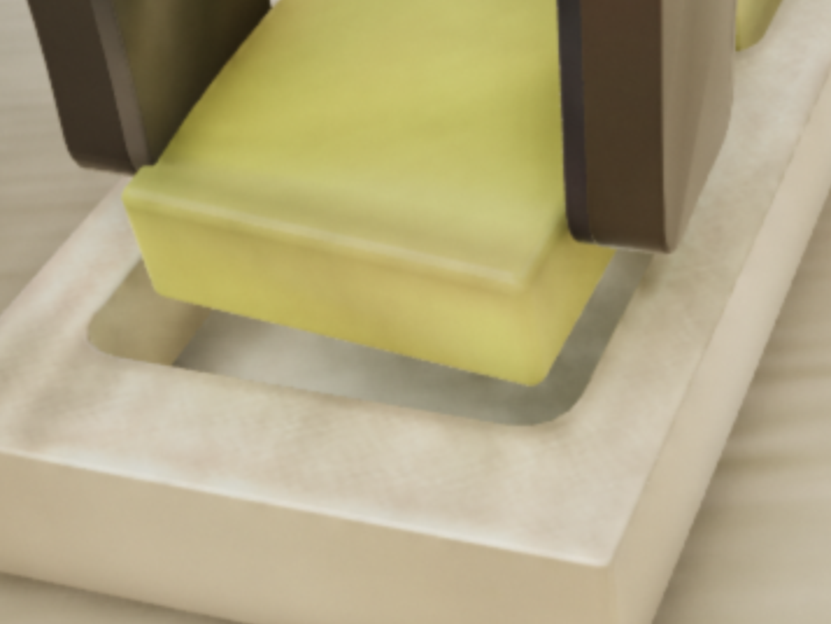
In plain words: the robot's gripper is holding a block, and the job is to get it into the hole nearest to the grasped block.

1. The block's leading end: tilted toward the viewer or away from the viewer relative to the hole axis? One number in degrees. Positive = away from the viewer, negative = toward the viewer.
+6.2
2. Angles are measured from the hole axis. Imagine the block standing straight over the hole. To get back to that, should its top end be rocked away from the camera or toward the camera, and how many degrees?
Away from the camera, 6.2 degrees.
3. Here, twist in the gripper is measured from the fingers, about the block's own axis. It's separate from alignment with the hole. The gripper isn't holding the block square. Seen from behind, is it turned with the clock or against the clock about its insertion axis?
It's turned with the clock.
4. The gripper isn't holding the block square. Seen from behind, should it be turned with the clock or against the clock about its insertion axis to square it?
It should be turned against the clock.
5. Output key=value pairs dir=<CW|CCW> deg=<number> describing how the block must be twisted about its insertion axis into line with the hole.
dir=CCW deg=4.5
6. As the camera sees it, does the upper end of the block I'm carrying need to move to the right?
Yes
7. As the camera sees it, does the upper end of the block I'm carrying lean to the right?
No
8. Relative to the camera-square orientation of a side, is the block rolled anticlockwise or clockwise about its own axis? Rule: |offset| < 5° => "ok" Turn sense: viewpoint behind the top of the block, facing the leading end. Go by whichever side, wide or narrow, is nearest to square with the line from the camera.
Clockwise
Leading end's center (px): [432, 205]
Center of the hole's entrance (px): [410, 231]
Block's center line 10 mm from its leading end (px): [412, 106]
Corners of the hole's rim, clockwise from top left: [290, 72], [716, 128], [564, 434], [65, 346]
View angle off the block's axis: 48.7°
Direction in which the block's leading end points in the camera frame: [0.07, 0.67, 0.74]
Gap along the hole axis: 2 mm
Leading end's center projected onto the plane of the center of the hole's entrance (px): [436, 230]
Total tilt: 6.7°
